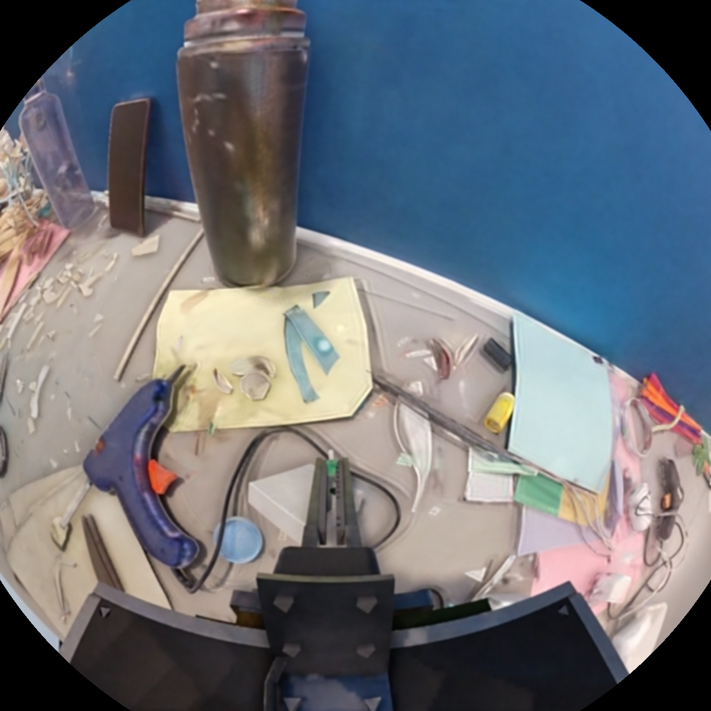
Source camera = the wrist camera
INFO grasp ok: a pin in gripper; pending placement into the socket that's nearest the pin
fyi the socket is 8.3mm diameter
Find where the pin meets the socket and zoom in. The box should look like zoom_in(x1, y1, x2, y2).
zoom_in(270, 440, 370, 540)
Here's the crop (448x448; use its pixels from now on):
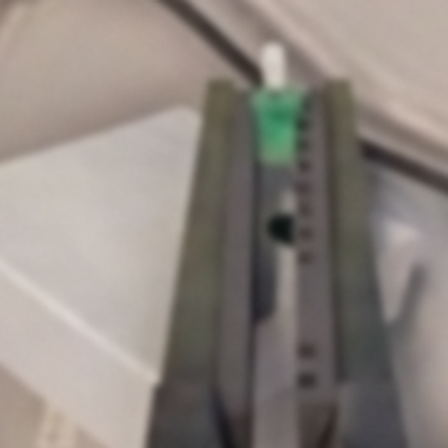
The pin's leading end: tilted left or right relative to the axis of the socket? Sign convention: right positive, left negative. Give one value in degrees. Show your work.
Leading end at [280, 150]
10 mm back along its center line: [276, 90]
If it were straight, that would be at [293, 84]
The difference has a component of 15.7 px left
At about 7.88 px/mm, that's 15.7 / 7.88 = 2.0 mm
Its back end leans asin(2.0 / 10) = 12° that way, so its leading end points right
Final answer: +12
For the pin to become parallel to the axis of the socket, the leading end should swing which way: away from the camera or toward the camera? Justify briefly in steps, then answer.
If it were straight, the pin would be seen about 62° from end-on
It's seen about 51° from end-on
Its back end leans 62 - 51 = 11° toward the camera, so its leading end points away from the camera
Final answer: toward
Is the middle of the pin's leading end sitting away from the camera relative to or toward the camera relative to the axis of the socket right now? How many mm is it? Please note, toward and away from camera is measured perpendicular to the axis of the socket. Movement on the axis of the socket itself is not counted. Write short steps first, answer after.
Leading end at [280, 150], socket at [304, 232]
Gap along the axis ≈ 10.9 mm
Pushed straight in, it lands at [267, 218]
Its miss has a component of 6.0 px away from the camera
Scale that way ≈ 3.81 px/mm
Offset = 6.0 / 3.81 = 1.6 mm
Final answer: 1.6 mm away
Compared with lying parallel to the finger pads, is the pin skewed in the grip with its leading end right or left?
right
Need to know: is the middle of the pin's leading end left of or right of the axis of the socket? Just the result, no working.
left
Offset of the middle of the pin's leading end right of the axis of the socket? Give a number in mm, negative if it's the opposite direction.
-5.2
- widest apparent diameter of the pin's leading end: 54 px
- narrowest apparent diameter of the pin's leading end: 33 px
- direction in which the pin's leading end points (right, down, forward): [0.02, 0.96, 0.27]
